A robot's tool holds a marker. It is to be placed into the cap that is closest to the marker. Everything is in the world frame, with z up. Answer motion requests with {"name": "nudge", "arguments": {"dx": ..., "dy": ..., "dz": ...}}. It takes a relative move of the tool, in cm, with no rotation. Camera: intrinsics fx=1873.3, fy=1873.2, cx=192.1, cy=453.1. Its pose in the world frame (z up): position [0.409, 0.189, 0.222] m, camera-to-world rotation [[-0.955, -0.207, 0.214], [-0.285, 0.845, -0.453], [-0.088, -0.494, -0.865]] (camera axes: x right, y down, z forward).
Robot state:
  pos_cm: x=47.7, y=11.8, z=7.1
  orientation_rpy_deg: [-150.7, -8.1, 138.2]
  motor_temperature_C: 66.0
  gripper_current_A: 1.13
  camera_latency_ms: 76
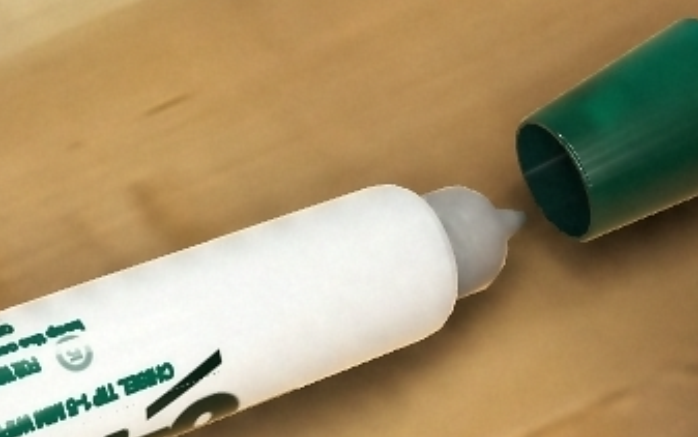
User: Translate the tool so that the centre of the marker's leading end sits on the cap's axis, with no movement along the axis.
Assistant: {"name": "nudge", "arguments": {"dx": 0.1, "dy": -0.1, "dz": 0.2}}
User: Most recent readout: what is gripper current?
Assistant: 1.13 A
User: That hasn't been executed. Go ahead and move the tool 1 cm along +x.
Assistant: {"name": "nudge", "arguments": {"dx": 1.0, "dy": 0.0, "dz": 0.0}}
